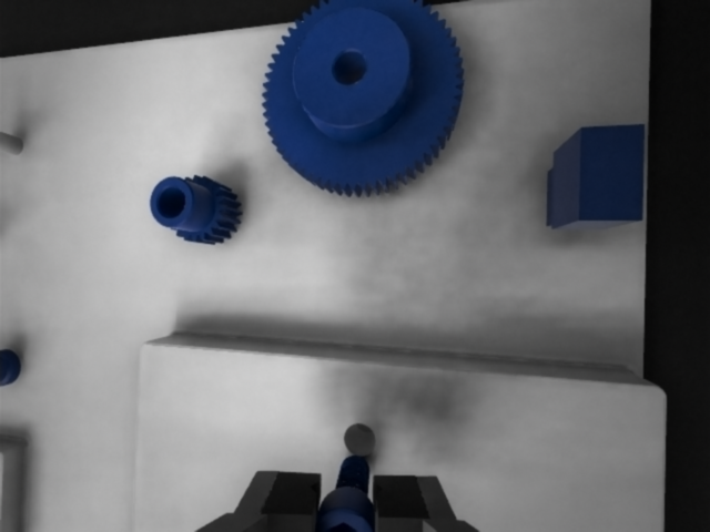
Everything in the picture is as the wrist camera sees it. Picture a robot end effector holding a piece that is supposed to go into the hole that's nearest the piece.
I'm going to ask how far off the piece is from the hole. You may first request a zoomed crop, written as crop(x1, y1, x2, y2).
crop(270, 352, 450, 532)
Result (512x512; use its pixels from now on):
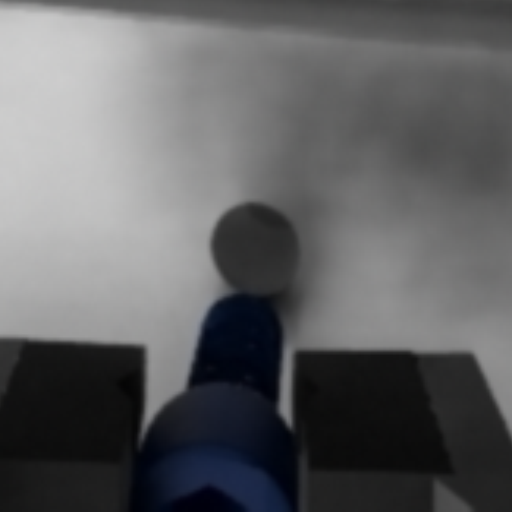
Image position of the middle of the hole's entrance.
(255, 249)
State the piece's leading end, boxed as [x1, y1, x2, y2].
[200, 289, 284, 378]
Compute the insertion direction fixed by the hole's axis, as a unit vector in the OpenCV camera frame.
[0.19, 0.02, 0.98]
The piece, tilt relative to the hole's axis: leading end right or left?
left
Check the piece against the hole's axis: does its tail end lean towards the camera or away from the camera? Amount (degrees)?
6 deg towards
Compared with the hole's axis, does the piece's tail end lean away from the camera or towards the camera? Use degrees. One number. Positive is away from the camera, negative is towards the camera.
-6
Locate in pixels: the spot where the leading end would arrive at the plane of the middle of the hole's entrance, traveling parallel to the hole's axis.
(245, 325)
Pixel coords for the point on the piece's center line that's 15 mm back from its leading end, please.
(227, 427)
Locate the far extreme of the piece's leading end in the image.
(228, 375)
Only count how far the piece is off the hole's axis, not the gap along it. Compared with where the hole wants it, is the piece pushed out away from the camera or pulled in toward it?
Pushed out
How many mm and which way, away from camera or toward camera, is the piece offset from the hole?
7.6 mm away from the camera.
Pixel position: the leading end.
(242, 333)
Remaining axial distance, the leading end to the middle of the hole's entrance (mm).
1.4 mm
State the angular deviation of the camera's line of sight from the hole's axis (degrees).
29
